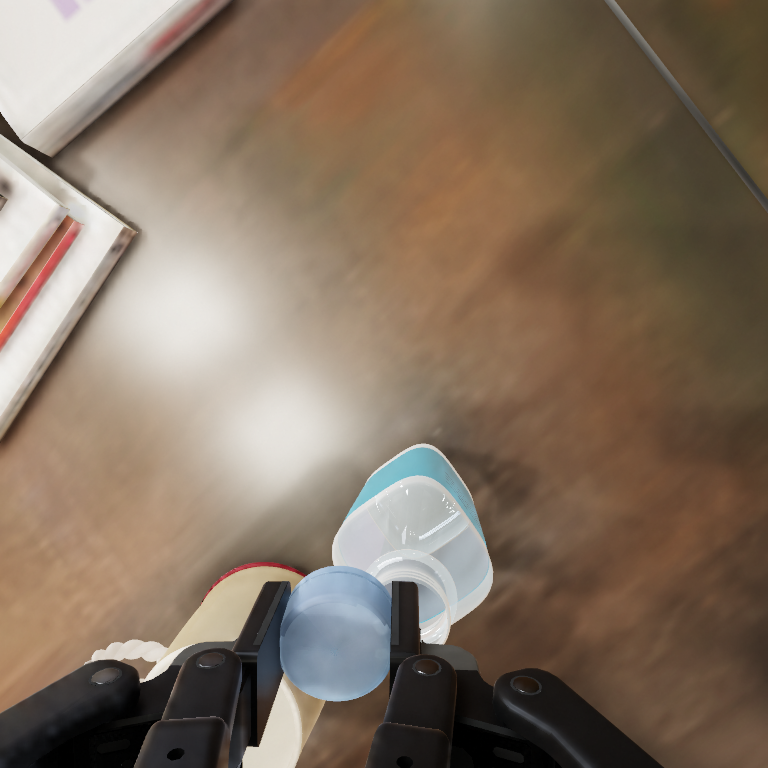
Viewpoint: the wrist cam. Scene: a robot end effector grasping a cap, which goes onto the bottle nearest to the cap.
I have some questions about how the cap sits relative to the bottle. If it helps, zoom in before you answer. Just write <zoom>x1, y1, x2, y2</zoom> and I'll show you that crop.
<zoom>170, 360, 540, 730</zoom>
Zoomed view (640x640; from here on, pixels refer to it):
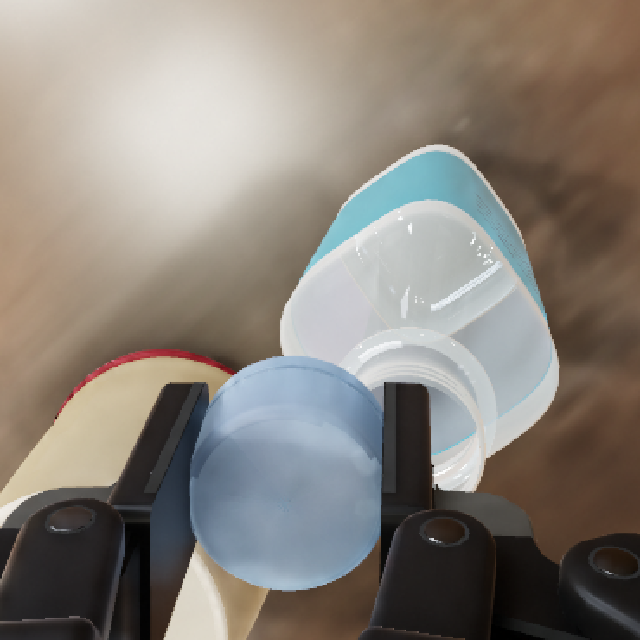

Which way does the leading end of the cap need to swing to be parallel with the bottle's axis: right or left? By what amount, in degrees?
right, 6 degrees

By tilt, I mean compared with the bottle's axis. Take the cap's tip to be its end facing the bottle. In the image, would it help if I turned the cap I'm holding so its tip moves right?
Yes

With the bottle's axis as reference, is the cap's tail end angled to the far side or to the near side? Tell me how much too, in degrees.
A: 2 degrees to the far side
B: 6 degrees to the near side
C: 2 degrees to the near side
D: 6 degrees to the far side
D

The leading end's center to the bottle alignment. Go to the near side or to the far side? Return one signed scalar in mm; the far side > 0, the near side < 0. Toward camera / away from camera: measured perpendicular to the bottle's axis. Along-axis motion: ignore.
1.7

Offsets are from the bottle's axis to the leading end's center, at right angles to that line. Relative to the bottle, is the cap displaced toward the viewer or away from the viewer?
Toward the viewer

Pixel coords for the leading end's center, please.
x=295, y=442

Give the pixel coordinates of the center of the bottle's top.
x=406, y=452

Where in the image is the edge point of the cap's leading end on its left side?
x=202, y=423

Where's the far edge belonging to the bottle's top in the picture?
x=389, y=526

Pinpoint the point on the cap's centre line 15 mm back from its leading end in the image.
x=286, y=500

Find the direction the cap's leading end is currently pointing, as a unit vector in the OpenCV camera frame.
[0.02, -0.17, 0.99]

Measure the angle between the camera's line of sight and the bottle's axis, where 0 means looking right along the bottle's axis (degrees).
25 degrees

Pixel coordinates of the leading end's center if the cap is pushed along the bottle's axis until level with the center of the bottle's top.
x=305, y=415

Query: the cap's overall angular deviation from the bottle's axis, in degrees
8 degrees
